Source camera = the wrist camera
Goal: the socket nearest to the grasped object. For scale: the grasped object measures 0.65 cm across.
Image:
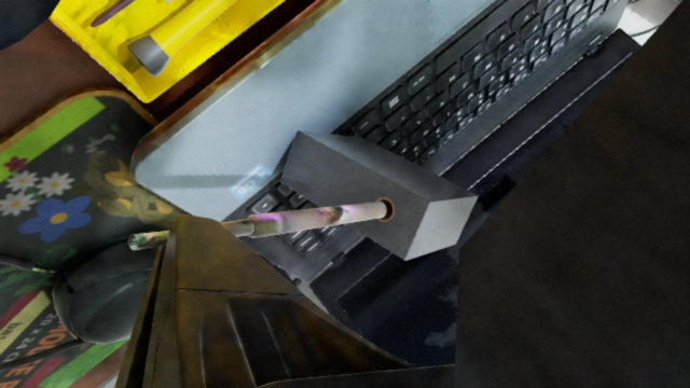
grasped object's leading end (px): (380, 209)
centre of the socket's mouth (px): (383, 209)
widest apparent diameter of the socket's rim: 21 px
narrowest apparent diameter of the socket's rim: 18 px
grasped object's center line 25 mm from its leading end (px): (345, 214)
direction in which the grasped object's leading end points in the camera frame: [0.55, -0.04, 0.83]
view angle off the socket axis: 30°
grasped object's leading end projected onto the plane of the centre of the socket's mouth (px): (395, 207)
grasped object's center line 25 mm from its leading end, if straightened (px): (345, 214)
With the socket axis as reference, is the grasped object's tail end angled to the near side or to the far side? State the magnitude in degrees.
1° to the near side
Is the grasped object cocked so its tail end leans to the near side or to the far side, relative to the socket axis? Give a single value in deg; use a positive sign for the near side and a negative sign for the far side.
1
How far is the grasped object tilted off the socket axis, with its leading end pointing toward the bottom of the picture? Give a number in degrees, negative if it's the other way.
0
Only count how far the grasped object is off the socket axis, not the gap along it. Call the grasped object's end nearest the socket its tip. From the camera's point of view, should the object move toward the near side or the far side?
Toward the far side.
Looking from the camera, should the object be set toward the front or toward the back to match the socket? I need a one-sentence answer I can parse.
It should be set toward the back.
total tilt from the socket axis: 1°
